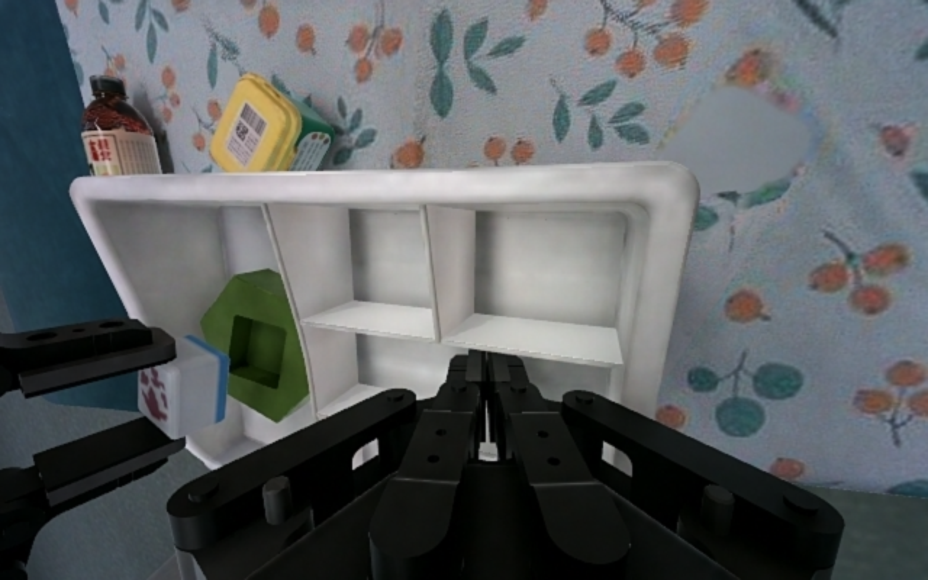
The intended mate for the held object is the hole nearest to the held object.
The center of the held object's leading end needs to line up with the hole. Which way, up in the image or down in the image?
up

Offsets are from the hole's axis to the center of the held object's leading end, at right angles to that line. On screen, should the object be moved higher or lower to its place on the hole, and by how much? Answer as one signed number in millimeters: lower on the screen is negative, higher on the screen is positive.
+1.9 mm

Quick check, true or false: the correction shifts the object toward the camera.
False

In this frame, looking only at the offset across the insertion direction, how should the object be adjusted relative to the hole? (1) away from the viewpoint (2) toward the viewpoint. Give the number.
1

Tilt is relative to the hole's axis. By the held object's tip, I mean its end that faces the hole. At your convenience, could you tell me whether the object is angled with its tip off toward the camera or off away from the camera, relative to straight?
Toward

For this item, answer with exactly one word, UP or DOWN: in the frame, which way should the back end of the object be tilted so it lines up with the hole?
DOWN

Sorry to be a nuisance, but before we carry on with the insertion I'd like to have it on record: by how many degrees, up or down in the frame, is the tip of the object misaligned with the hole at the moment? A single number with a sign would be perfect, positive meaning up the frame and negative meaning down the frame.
-7°

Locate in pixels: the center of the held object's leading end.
(209, 375)

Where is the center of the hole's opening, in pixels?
(255, 351)

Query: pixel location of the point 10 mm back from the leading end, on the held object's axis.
(181, 384)

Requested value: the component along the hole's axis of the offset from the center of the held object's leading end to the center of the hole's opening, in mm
25.2

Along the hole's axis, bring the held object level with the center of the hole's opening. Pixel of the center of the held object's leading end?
(260, 353)
